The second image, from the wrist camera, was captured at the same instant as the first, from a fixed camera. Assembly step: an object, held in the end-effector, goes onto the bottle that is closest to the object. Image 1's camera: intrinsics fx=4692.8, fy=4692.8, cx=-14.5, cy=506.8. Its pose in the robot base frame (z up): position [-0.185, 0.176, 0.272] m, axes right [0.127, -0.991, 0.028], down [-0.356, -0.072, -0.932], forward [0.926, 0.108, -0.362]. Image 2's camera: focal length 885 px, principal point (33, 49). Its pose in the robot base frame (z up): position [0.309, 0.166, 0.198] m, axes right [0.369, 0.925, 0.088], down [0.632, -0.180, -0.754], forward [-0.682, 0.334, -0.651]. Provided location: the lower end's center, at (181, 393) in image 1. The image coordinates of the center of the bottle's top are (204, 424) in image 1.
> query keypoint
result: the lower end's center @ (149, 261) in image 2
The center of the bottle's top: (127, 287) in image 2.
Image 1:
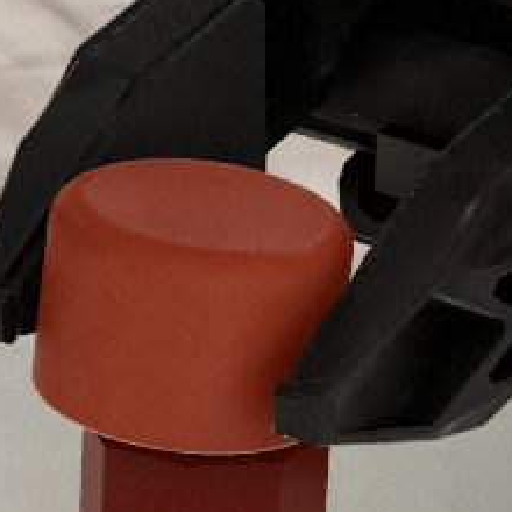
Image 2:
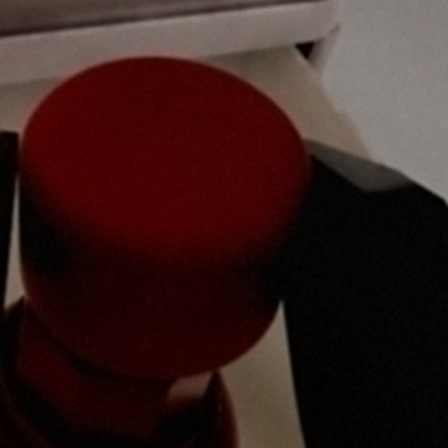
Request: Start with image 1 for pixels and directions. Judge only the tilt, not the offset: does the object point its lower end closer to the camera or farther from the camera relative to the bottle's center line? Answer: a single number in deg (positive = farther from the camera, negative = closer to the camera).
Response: 3
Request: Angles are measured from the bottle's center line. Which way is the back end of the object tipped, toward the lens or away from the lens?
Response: Toward the lens
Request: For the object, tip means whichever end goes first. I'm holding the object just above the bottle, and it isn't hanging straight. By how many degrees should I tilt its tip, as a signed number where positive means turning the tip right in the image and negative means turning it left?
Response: 4°
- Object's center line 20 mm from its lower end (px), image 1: (204, 208)
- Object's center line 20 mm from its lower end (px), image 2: (165, 142)
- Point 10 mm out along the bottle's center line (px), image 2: (141, 234)
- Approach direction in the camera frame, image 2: [-0.09, 0.75, 0.65]
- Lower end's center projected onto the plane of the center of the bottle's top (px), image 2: (144, 278)
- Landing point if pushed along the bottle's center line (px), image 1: (179, 424)
